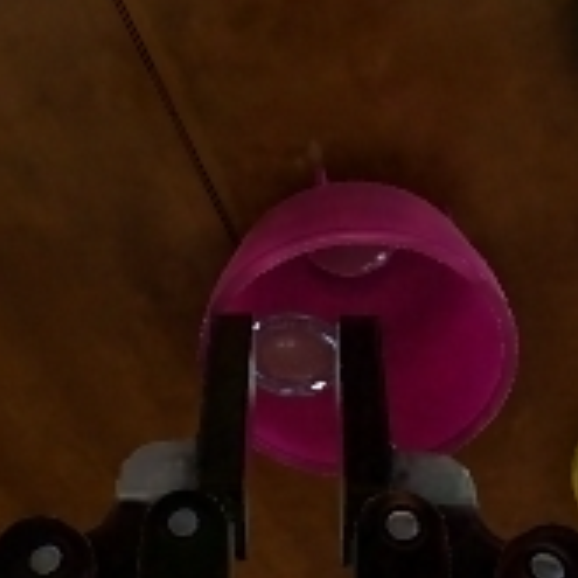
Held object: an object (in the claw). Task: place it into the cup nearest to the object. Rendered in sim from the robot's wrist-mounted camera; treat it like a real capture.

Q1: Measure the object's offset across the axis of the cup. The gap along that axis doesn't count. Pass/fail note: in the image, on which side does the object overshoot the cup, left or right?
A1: Left

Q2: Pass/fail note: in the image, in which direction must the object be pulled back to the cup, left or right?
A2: Right

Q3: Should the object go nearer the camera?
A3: No

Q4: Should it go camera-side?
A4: No.

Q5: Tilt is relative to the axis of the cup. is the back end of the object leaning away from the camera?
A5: yes
